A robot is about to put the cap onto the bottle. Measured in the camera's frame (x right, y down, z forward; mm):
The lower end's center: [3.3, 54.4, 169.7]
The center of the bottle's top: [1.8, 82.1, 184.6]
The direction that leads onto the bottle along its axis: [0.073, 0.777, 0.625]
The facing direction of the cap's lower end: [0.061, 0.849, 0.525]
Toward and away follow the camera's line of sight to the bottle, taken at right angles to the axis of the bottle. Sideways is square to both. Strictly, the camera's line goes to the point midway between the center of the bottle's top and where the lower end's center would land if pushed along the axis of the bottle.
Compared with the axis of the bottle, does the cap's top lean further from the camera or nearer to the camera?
Further

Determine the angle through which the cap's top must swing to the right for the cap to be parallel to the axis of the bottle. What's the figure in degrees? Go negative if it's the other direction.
-1

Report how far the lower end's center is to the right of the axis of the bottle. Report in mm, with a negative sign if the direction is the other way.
+4

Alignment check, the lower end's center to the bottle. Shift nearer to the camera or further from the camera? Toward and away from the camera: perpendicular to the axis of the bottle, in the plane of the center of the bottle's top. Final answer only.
Nearer
